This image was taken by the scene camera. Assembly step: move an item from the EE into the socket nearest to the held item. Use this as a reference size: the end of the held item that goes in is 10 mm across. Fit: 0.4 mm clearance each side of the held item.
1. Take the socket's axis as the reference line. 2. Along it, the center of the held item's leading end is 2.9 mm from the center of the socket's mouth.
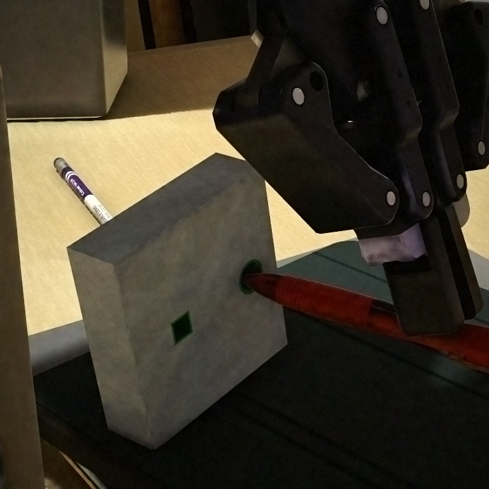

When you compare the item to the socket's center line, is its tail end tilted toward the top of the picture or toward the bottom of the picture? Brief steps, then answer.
Leading end at (243, 278)
50 mm back along its center line: (360, 311)
If it were straight, that would be at (355, 317)
The difference has a component of 7.6 px toward the top of the picture
At about 2.97 px/mm, that's 7.6 / 2.97 = 2.6 mm
Its tail end leans asin(2.6 / 50) = 3° that way, so its leading end points toward the bottom of the picture
So: up
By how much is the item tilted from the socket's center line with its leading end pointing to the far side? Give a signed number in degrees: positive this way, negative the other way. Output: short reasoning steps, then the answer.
If it were straight, the item would be seen about 53° from end-on
It's seen about 55° from end-on
Its tail end leans 55 - 53 = 2° to the far side, so its leading end points to the near side
So: -2
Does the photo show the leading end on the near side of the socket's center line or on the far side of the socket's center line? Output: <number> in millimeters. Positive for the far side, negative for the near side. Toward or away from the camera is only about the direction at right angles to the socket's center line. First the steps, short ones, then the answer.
Leading end at (243, 278), socket at (251, 276)
Gap along the axis ≈ 2.9 mm
Pushed straight in, it lands at (237, 276)
Its miss has a component of 12.6 px to the near side
Scale that way ≈ 1.67 px/mm
Offset = 12.6 / 1.67 = 7.5 mm
So: -7.5
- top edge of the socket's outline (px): (255, 262)
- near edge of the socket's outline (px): (242, 273)
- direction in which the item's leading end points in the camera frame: [-0.79, -0.21, 0.58]
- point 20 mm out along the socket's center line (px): (293, 291)
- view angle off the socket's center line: 53°
